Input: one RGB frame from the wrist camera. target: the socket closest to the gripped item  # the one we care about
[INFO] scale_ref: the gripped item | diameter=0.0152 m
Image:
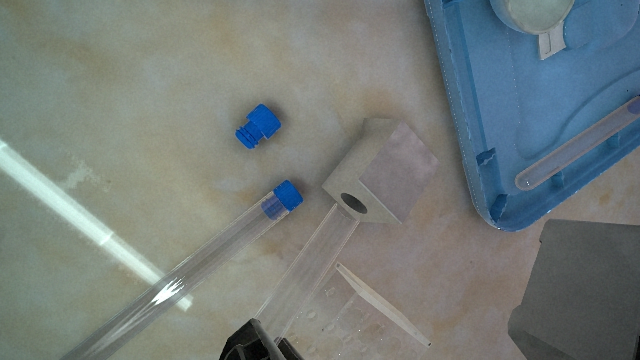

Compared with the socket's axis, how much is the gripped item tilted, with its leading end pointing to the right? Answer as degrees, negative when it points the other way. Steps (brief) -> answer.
Leading end at (347, 212)
50 mm back along its center line: (286, 300)
If it were straight, that would be at (284, 299)
The difference has a component of 2.6 px to the right
At about 2.3 px/mm, that's 2.6 / 2.3 = 1.1 mm
Its back end leans asin(1.1 / 50) = 1° that way, so its leading end points to the left
Answer: -1

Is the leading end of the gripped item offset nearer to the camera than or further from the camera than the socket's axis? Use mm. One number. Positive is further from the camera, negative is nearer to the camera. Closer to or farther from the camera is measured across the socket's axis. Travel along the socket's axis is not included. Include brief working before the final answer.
Leading end at (347, 212), socket at (353, 203)
Gap along the axis ≈ 7.9 mm
Pushed straight in, it lands at (356, 200)
Its miss has a component of 3.9 px nearer to the camera
Scale that way ≈ 0.67 px/mm
Offset = 3.9 / 0.67 = 5.8 mm
Answer: -5.8

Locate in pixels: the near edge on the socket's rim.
(357, 198)

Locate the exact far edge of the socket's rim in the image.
(350, 207)

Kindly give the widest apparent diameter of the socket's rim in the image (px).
32 px

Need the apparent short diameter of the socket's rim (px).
11 px

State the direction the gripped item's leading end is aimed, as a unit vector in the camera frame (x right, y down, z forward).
[0.57, -0.73, 0.39]

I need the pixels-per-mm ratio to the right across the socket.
1.9

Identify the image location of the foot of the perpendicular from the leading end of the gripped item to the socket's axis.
(345, 215)
